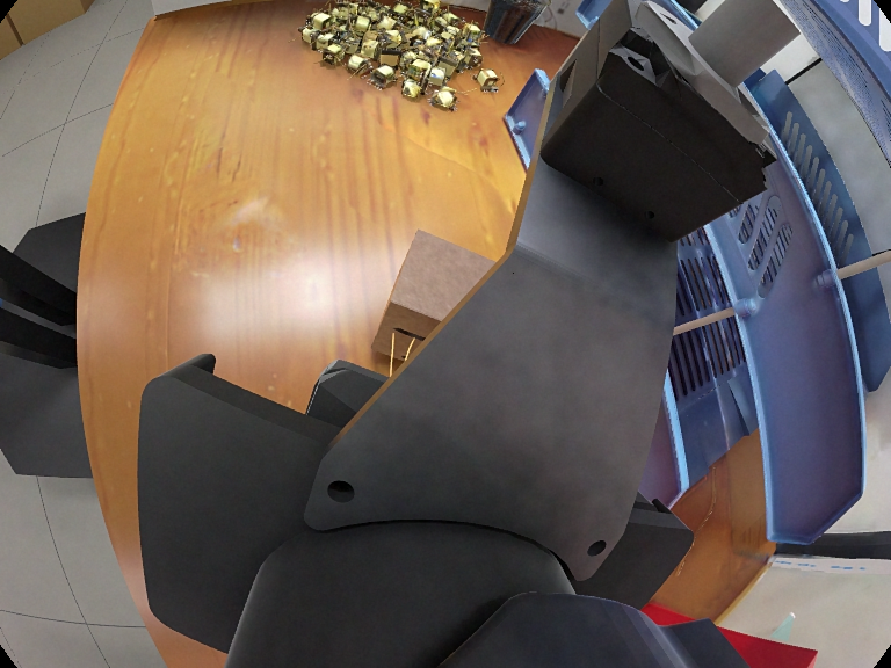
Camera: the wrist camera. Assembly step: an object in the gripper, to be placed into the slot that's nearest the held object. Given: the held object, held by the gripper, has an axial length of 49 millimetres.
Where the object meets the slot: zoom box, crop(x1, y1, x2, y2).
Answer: crop(350, 280, 470, 400)
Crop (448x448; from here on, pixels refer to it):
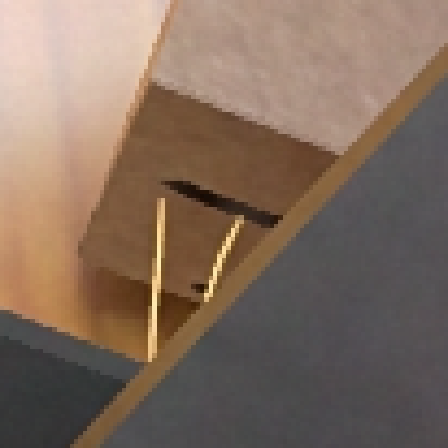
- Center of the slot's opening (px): (250, 213)
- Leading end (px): (248, 219)
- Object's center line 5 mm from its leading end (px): (239, 252)
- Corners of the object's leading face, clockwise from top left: (163, 198), (335, 236), (334, 240), (163, 202)
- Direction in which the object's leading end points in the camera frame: [0.17, -0.78, 0.60]
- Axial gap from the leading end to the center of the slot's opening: 1 mm
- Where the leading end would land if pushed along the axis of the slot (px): (250, 212)

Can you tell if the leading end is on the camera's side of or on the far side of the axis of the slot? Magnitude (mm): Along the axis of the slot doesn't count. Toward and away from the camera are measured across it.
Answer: 0 mm

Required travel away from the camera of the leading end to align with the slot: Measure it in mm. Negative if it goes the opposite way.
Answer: 0

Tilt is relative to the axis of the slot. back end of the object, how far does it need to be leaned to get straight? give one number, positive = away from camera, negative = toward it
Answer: +5.8°

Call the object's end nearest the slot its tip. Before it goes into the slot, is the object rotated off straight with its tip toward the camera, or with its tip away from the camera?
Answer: It's rotated with its tip away from the camera.
